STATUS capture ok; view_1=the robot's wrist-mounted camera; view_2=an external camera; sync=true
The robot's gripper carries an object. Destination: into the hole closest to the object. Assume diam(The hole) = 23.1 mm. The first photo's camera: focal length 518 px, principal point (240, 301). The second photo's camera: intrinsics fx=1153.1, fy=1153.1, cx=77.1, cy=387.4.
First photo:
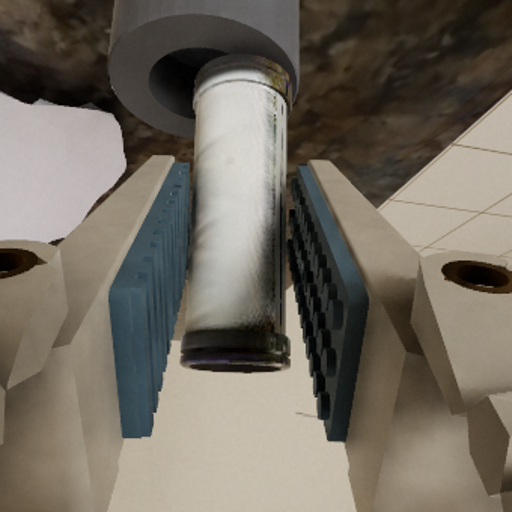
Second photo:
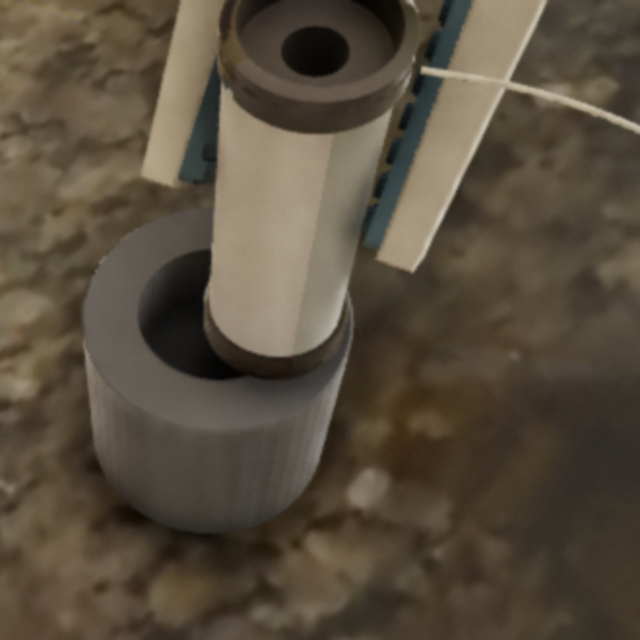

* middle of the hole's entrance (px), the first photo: (203, 88)
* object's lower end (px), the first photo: (242, 85)
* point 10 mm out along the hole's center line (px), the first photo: (201, 129)
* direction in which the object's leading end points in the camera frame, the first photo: [0.02, -0.97, 0.23]
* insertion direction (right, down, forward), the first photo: [0.03, -0.96, 0.27]
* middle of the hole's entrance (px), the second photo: (216, 312)
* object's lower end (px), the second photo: (272, 322)
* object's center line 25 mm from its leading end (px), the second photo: (289, 220)
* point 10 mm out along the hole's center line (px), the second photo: (219, 273)
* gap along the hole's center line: 0.3 mm
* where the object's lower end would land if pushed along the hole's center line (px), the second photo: (272, 323)
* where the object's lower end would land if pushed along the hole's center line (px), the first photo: (243, 84)

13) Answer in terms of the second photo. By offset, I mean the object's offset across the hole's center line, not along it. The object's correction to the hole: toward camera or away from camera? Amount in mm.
Away from camera, 0.8 mm.

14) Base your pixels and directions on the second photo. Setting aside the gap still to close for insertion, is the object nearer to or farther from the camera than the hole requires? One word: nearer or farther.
nearer

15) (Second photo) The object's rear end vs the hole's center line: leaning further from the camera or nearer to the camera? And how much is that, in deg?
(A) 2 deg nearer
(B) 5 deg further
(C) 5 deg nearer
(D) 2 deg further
A

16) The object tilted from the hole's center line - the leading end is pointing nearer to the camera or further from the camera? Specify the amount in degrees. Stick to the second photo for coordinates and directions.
2 deg further

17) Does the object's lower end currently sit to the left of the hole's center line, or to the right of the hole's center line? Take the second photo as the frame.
right

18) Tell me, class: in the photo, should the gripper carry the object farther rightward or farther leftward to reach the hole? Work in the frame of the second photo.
It should carry it farther leftward.

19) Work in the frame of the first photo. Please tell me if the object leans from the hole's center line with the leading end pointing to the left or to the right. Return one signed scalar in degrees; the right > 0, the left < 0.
-1

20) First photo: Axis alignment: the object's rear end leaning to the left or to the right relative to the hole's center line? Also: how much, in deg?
1 deg right
